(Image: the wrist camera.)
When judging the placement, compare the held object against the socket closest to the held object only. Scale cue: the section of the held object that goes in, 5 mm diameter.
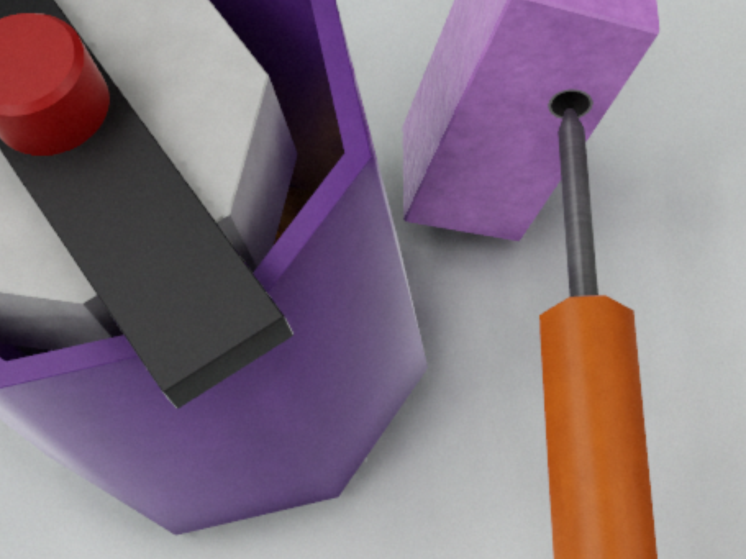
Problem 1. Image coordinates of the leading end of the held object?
(569, 110)
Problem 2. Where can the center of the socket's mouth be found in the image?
(570, 104)
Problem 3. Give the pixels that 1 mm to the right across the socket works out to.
5.2
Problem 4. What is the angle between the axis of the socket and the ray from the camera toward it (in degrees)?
51 degrees
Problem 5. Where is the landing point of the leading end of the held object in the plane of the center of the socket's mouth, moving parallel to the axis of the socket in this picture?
(568, 94)
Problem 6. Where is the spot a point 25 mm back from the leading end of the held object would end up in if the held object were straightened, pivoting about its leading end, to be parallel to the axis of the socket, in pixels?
(577, 226)
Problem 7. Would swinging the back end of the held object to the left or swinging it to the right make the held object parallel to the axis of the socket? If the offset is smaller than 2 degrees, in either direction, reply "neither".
neither
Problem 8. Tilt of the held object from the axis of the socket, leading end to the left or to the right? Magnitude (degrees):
0 degrees
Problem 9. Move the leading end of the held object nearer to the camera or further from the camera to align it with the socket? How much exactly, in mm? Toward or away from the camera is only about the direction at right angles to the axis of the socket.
Further, 3.0 mm
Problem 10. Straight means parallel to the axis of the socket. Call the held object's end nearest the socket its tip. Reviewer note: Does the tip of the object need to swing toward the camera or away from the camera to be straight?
The tip needs to swing 3° toward the camera.
